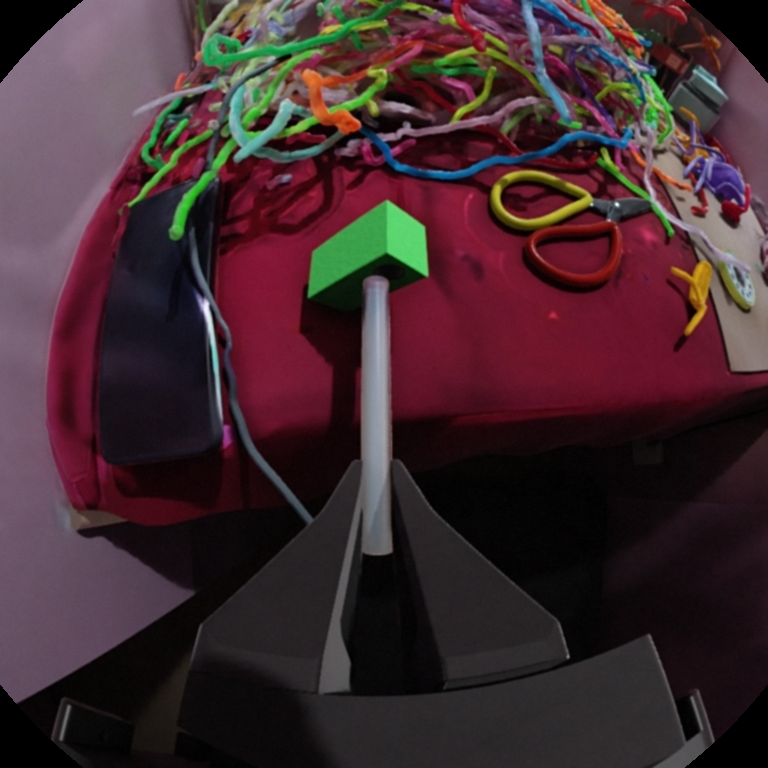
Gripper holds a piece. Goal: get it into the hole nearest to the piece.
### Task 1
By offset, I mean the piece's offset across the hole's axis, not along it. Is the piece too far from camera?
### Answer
Yes
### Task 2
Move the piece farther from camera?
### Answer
No
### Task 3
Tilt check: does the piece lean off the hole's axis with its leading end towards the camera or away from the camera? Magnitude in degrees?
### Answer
away, 5°
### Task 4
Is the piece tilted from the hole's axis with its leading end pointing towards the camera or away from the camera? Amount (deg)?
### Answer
away, 5°
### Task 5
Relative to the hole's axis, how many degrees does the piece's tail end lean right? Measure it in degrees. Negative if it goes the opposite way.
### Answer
1
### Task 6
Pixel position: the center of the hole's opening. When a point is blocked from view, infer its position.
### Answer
[389, 272]
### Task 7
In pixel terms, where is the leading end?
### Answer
[375, 283]
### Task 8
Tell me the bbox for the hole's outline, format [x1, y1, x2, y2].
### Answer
[375, 265, 402, 279]
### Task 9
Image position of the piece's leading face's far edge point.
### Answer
[376, 289]
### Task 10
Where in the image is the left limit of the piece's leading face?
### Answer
[363, 283]
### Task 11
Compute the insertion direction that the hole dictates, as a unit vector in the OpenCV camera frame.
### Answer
[0.00, -0.98, 0.22]
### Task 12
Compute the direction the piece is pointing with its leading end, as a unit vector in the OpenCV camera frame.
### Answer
[-0.01, -0.95, 0.30]
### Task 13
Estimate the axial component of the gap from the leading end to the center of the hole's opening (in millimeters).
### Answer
4 mm
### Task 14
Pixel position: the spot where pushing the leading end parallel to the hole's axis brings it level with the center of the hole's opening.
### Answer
[375, 274]
